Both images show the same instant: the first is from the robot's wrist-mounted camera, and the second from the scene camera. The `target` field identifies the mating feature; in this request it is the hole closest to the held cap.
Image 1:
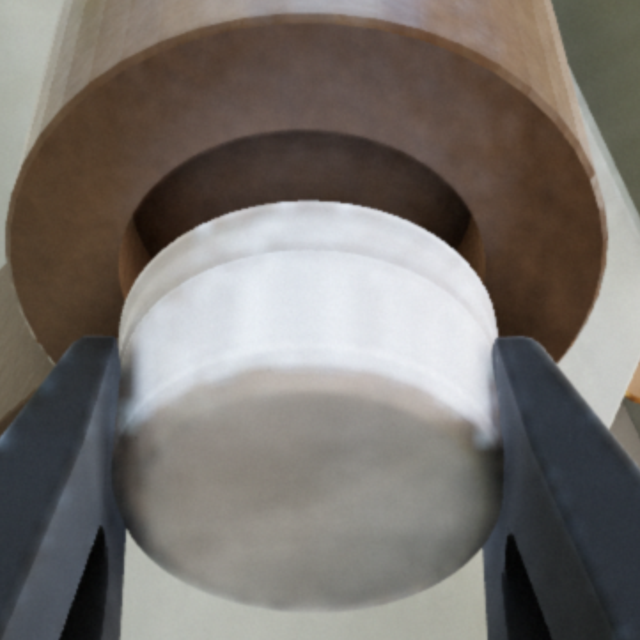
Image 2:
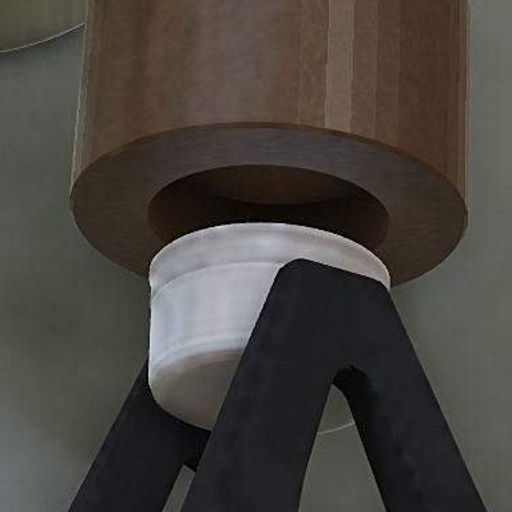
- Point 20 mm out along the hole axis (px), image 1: [298, 449]
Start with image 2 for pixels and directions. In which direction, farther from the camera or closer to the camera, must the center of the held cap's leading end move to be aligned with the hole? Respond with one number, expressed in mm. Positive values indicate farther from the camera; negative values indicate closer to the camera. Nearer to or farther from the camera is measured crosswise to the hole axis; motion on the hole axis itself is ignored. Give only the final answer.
0.3
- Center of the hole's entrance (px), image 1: [299, 278]
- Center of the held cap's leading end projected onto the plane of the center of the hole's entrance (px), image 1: [305, 280]
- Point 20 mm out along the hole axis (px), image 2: [261, 359]
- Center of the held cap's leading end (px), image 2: [269, 274]
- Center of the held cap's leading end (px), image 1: [305, 344]
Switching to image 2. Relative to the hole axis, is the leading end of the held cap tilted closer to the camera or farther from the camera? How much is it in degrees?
Farther, 0.4°
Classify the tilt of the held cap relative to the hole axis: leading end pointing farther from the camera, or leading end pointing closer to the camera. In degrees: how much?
Farther, 0.4°
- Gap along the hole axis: 8.0 mm
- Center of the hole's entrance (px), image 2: [268, 220]
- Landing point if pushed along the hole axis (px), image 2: [272, 220]
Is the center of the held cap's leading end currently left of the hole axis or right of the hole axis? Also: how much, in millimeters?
Right, 0.5 mm
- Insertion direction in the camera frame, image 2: [0.03, -0.89, 0.45]
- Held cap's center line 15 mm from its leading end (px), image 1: [306, 481]
